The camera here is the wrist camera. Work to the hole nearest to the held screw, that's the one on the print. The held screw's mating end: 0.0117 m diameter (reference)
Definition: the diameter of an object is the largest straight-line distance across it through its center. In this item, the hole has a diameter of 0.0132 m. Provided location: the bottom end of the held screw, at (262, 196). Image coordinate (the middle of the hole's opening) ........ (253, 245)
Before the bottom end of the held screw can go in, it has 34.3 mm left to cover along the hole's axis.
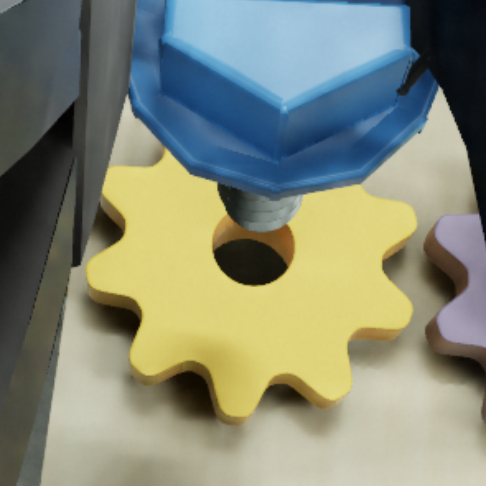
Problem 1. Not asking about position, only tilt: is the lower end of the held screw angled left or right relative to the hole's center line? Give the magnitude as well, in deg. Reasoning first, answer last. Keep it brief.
Lower end at (262, 196)
50 mm back along its center line: (286, 25)
If it were straight, that would be at (308, 40)
The difference has a component of 24.8 px left
At about 10.01 px/mm, that's 24.8 / 10.01 = 2.5 mm
Its top leans asin(2.5 / 50) = 3° that way, so its lower end points right
=> right, 3°
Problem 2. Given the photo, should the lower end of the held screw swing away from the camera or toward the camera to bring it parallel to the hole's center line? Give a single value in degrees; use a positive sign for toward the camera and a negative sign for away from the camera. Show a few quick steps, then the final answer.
If it were straight, the held screw would be seen about 19° from end-on
It's seen about 20° from end-on
Its top leans 20 - 19 = 1° away from the camera, so its lower end points toward the camera
=> -1
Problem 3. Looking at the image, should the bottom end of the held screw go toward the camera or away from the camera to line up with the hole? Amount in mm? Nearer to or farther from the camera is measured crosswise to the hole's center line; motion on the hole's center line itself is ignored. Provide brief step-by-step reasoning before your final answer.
Lower end at (262, 196), hole at (253, 245)
Gap along the axis ≈ 34.3 mm
Pushed straight in, it lands at (242, 263)
Its miss has a component of 20.5 px toward the camera
Scale that way ≈ 6.0 px/mm
Offset = 20.5 / 6.0 = 3.4 mm
=> away, 3.4 mm
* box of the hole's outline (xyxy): [212, 205, 294, 285]
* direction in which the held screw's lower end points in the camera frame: [0.02, 0.43, 0.90]
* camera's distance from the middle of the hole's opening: 20.8 cm
